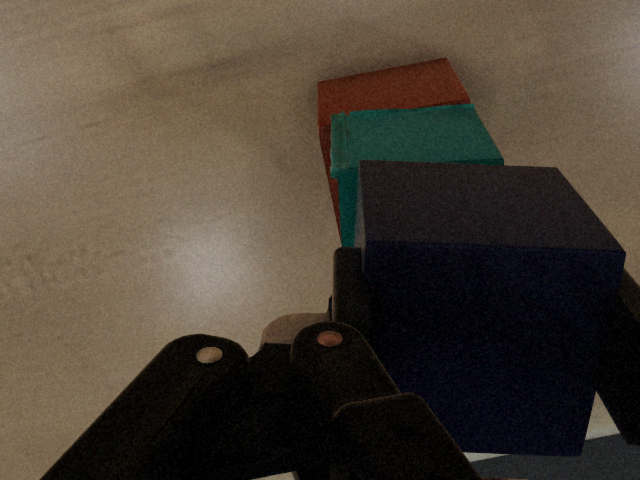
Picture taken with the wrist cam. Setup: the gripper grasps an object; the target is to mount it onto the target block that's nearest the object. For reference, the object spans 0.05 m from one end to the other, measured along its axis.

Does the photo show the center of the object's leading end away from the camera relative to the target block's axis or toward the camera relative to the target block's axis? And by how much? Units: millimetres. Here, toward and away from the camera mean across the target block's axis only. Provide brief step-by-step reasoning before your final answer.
Leading end at (448, 252), target block at (418, 237)
Gap along the axis ≈ 12.0 mm
Pushed straight on, it lands at (441, 231)
Its miss has a component of 0.2 px toward the camera
Scale that way ≈ 3.17 px/mm
Offset = 0.2 / 3.17 = 0.1 mm
So: 0.1 mm toward

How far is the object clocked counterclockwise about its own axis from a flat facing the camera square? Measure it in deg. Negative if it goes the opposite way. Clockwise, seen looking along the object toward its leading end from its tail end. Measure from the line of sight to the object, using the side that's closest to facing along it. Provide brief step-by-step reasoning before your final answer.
Across its leading end, its midline runs from (353, 248) to (542, 255)
Square to the camera, that would run from (358, 278) to (541, 224)
So it's rolled about 21° clockwise
So: -21

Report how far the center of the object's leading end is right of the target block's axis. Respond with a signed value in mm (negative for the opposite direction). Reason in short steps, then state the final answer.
Leading end at (448, 252), target block at (418, 237)
Gap along the axis ≈ 12.0 mm
Pushed straight on, it lands at (441, 231)
Its miss has a component of 24.6 px right
Scale that way ≈ 3.65 px/mm
Offset = 24.6 / 3.65 = 6.7 mm
So: 6.7

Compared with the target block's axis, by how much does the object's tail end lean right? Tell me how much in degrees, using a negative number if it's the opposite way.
0

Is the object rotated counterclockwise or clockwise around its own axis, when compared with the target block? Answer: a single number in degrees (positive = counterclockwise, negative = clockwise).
-6

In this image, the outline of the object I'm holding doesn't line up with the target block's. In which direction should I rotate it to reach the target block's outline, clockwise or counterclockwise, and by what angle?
Counterclockwise, 6°.

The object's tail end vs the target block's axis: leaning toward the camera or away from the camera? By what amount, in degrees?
4° toward

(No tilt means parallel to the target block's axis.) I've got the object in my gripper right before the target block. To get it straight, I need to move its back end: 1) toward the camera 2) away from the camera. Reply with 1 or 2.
2

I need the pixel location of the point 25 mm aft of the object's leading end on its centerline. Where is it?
(462, 298)

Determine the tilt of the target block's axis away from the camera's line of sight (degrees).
29

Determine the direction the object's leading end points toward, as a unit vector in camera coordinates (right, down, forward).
[0.03, -0.41, 0.91]

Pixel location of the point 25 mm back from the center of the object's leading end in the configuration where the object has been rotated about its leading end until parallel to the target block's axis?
(464, 303)
